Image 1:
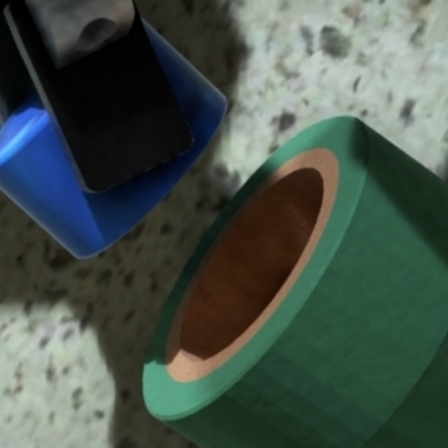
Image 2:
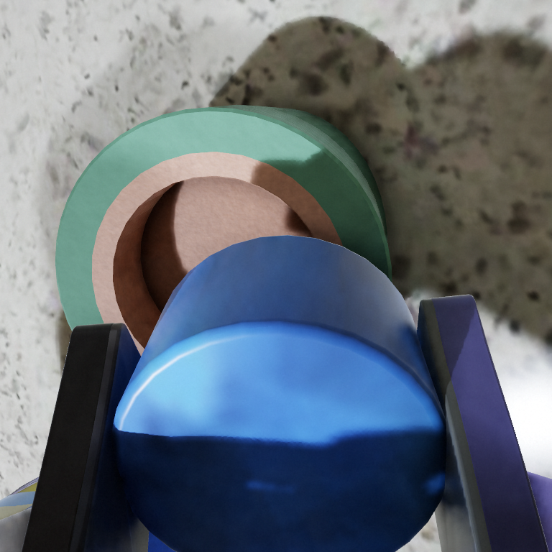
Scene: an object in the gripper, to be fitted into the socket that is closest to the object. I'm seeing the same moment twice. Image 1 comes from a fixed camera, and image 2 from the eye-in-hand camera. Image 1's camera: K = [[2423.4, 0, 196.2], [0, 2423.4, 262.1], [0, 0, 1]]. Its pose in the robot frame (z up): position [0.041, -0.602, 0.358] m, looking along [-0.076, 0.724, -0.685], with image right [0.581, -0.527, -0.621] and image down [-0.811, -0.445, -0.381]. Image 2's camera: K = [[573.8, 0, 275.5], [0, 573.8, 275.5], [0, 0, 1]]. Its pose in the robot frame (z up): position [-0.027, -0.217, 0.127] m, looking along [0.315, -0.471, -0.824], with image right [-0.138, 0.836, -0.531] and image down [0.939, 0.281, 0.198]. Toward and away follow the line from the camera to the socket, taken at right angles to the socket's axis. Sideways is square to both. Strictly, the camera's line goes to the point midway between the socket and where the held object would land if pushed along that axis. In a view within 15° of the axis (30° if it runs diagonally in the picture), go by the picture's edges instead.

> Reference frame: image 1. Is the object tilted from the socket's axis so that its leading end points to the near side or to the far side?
near side

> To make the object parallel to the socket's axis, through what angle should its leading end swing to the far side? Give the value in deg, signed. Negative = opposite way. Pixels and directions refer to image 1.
+5
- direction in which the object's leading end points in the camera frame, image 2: [0.05, -0.44, 0.90]
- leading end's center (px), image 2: [286, 351]
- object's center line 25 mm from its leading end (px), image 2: [280, 464]
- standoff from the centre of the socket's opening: 20.0 mm

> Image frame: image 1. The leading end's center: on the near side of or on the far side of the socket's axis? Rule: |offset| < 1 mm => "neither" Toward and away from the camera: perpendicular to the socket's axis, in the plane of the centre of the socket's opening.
far side
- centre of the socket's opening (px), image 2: [217, 286]
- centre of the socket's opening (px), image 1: [250, 263]
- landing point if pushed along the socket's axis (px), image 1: [236, 236]
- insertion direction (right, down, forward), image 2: [0.12, -0.30, 0.95]

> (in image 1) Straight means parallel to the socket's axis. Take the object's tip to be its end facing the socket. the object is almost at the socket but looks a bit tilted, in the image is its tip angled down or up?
its tip is angled down.
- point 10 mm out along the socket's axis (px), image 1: [208, 235]
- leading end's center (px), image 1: [154, 180]
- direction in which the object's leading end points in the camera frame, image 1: [0.72, 0.66, 0.23]

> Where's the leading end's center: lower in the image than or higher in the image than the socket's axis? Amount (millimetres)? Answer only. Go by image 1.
higher, 2.7 mm

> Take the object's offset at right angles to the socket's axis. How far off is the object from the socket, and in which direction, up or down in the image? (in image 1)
2.7 mm up
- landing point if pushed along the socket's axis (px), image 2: [297, 308]

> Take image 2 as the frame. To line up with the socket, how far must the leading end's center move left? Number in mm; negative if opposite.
+16.0

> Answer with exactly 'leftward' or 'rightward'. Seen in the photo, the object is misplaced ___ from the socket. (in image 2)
rightward
